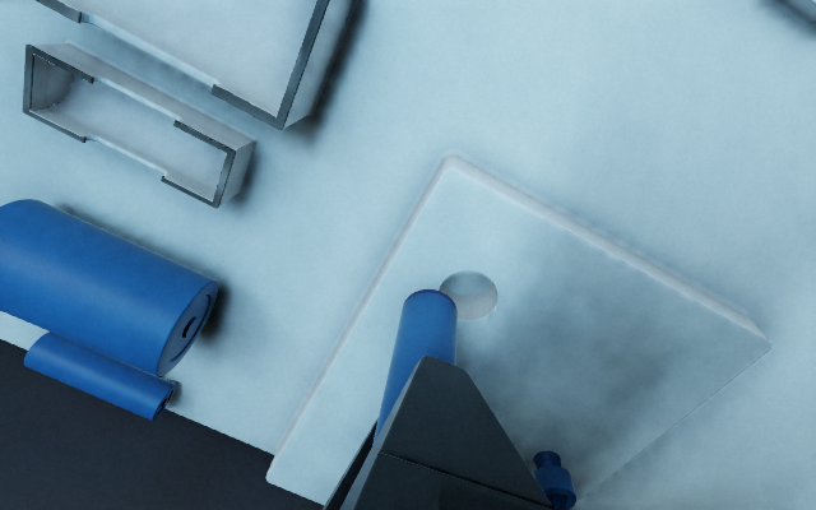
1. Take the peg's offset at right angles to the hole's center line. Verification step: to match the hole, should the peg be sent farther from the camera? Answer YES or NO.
NO
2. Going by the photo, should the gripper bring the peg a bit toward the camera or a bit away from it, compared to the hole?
A bit toward the camera, 5 mm.
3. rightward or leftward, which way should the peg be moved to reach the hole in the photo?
rightward
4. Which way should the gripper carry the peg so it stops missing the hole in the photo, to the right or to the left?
It should carry it to the right.
